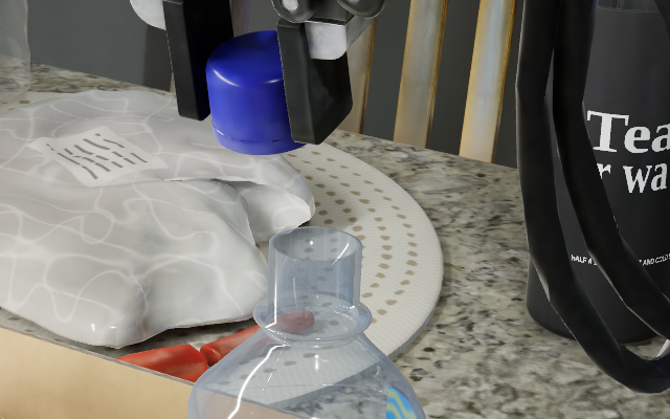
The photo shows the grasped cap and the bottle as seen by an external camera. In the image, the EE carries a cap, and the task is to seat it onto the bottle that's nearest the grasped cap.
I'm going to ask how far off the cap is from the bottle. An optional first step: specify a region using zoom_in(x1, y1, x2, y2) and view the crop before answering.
zoom_in(60, 0, 430, 370)
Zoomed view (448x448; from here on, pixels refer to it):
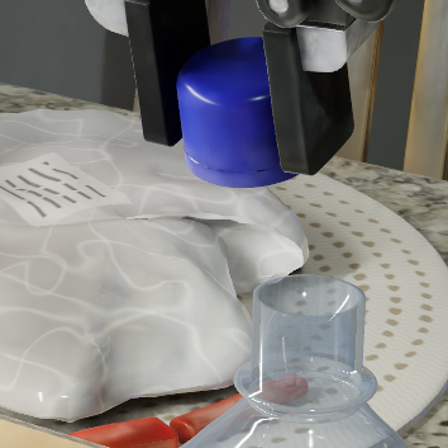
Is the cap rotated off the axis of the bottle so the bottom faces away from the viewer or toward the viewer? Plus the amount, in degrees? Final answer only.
away, 10°
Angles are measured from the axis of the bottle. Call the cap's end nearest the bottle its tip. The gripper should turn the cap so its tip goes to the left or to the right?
So the tip goes to the left.
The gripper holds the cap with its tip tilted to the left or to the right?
The tip is tilted to the right.
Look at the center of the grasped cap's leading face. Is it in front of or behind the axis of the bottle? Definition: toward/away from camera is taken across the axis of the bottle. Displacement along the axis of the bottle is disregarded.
behind
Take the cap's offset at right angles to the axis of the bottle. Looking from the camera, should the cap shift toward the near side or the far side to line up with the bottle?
Near side
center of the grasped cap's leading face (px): [254, 152]
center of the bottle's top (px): [309, 296]
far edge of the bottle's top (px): [309, 274]
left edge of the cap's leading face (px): [185, 158]
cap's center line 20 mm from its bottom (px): [244, 73]
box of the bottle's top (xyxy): [253, 274, 365, 318]
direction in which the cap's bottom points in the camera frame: [0.10, 0.84, 0.53]
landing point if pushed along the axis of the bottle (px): [250, 288]
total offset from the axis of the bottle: 14 mm
